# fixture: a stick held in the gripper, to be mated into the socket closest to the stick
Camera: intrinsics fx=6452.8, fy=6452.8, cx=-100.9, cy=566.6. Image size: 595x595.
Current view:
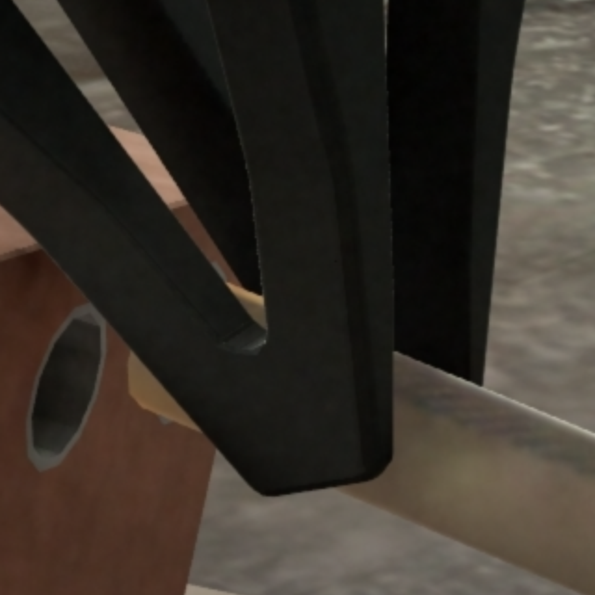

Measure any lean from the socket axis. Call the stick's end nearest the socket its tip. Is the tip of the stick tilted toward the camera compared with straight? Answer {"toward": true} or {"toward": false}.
{"toward": false}
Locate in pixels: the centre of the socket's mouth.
[66, 386]
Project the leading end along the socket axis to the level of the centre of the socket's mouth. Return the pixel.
[75, 309]
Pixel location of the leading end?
[169, 338]
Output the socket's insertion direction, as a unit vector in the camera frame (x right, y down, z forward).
[-0.88, -0.29, 0.37]
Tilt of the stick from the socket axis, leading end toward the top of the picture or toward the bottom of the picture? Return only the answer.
Up
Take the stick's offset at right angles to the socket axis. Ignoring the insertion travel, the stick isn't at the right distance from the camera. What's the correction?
Move it farther from the camera.
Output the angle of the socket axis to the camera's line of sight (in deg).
69
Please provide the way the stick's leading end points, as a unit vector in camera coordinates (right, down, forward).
[-0.81, -0.36, 0.47]
